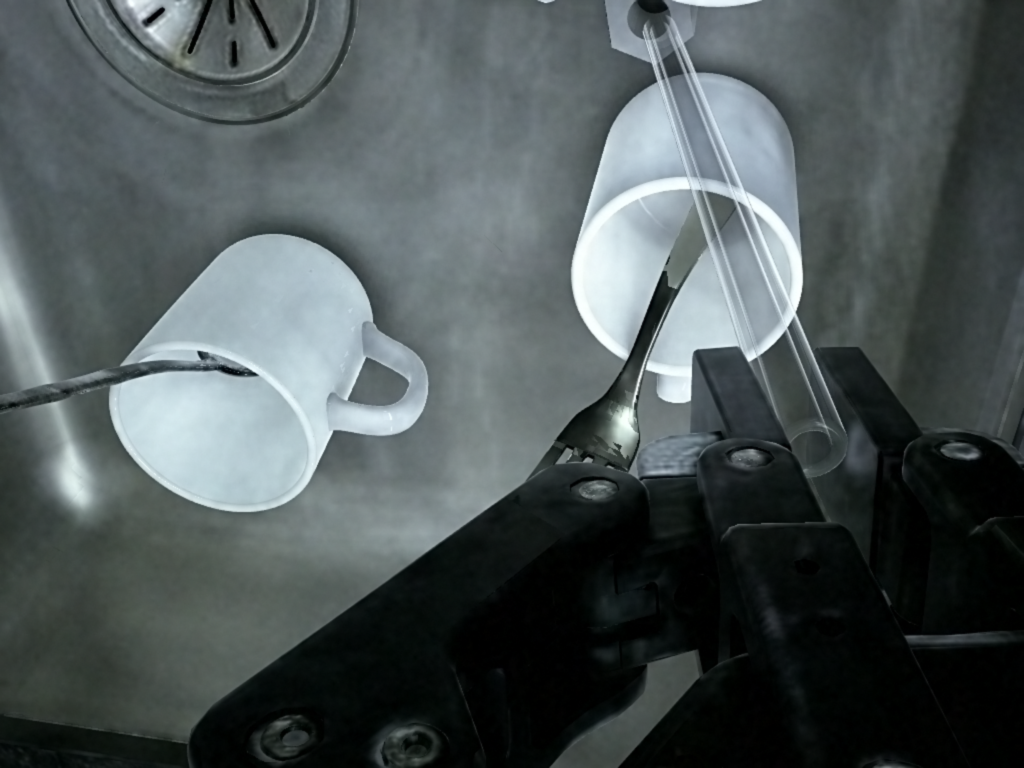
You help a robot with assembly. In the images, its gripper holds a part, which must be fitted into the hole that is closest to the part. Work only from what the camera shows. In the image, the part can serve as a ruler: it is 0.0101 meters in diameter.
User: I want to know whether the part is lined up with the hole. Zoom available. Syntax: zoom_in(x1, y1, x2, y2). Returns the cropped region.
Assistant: zoom_in(600, 0, 730, 130)
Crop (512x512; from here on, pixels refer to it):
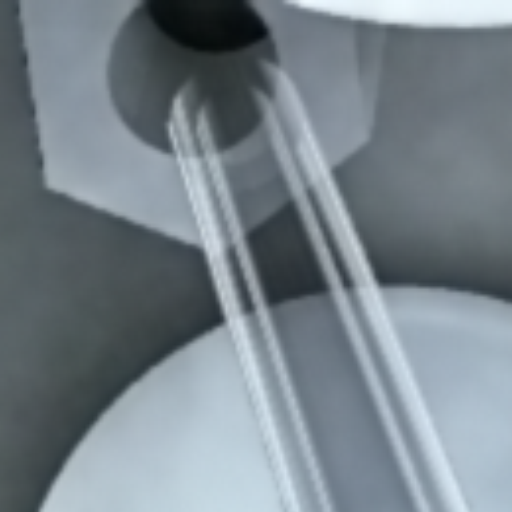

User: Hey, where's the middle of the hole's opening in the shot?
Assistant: (192, 72)

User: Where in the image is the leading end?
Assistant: (235, 124)

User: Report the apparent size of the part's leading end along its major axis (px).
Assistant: 140

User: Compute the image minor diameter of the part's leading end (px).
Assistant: 129

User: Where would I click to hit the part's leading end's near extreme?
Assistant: (251, 56)

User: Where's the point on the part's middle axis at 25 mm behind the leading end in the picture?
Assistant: (271, 221)

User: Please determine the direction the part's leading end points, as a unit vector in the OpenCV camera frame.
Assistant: [0.02, -0.55, 0.84]

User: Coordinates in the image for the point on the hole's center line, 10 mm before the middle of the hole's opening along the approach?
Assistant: (181, 115)

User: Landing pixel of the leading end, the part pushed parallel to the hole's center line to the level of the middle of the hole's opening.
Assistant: (236, 119)

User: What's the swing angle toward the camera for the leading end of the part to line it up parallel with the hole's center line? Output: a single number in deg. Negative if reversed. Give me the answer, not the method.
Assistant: 5

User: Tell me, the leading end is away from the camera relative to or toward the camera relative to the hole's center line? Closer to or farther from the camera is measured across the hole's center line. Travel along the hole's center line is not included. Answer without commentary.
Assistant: away

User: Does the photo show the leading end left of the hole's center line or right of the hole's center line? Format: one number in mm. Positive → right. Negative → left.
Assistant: 4.1
